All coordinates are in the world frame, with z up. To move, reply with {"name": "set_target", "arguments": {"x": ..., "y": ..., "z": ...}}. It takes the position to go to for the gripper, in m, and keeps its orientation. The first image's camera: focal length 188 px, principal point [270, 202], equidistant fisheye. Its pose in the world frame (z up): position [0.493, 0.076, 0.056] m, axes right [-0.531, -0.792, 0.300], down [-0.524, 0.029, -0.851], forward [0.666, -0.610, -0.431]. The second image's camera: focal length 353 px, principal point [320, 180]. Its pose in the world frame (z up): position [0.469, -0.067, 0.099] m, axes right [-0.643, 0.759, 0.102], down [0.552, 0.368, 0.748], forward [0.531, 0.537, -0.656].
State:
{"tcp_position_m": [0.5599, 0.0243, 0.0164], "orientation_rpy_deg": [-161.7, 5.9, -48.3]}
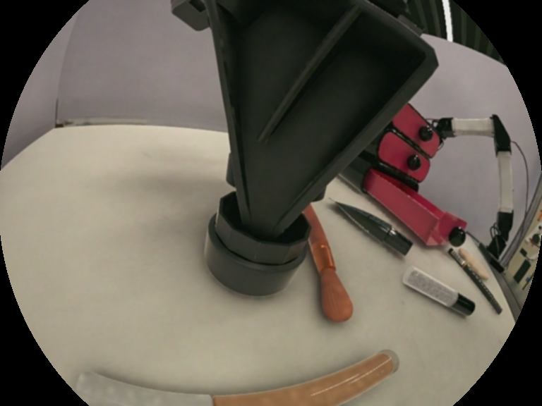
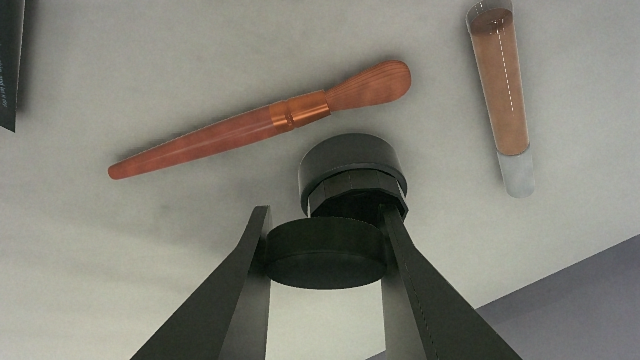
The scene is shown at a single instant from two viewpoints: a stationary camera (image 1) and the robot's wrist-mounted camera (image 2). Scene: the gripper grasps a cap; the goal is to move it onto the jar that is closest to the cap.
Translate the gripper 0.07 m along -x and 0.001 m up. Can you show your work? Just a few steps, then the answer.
Now at [0.5599, 0.0243, 0.0164]
Move by [-0.0700, 0.0000, 0.0010]
x: 0.5599 - 0.0700 = 0.4899
y: 0.0243 + 0.0000 = 0.0243
z: 0.0164 + 0.0010 = 0.0174
=> {"name": "set_target", "arguments": {"x": 0.4899, "y": 0.0243, "z": 0.0174}}
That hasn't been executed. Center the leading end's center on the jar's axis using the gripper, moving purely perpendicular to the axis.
{"name": "set_target", "arguments": {"x": 0.5486, "y": 0.0339, "z": 0.0164}}
